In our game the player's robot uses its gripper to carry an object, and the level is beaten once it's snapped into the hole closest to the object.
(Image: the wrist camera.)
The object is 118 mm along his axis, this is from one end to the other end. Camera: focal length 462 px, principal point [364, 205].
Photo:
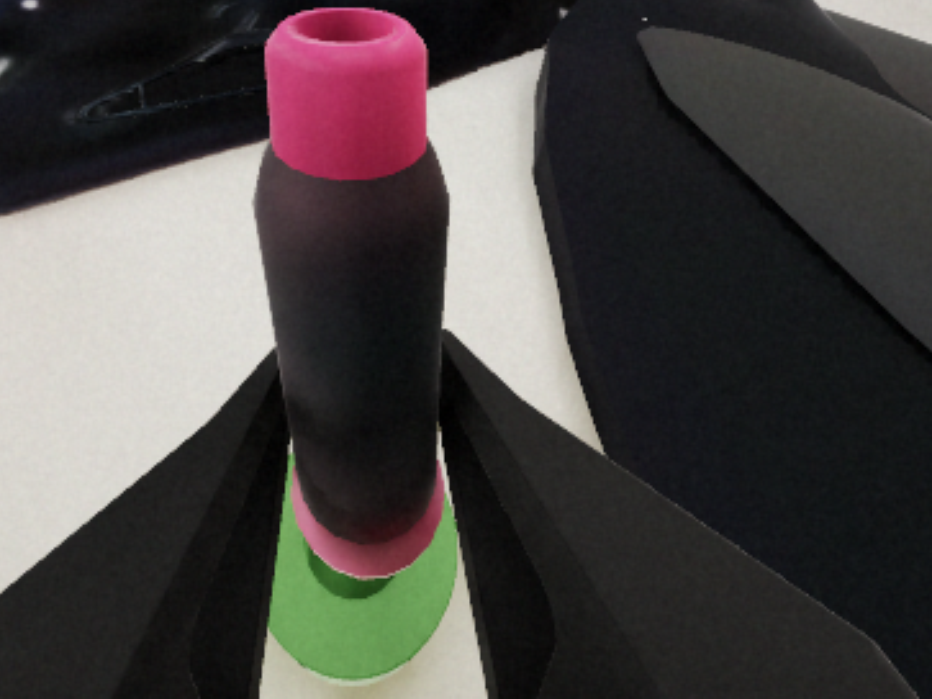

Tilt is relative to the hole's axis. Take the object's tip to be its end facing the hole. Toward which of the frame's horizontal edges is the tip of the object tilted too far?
Toward the bottom edge

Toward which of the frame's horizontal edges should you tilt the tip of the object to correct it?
Toward the top edge

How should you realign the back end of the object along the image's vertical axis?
Tilt it down

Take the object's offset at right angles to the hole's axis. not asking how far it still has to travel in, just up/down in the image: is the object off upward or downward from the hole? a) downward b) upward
a

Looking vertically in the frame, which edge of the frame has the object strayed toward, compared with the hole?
The bottom edge

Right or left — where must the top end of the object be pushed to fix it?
It must be pushed to the right.

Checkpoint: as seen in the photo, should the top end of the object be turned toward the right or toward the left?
right

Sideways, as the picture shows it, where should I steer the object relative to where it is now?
Further left
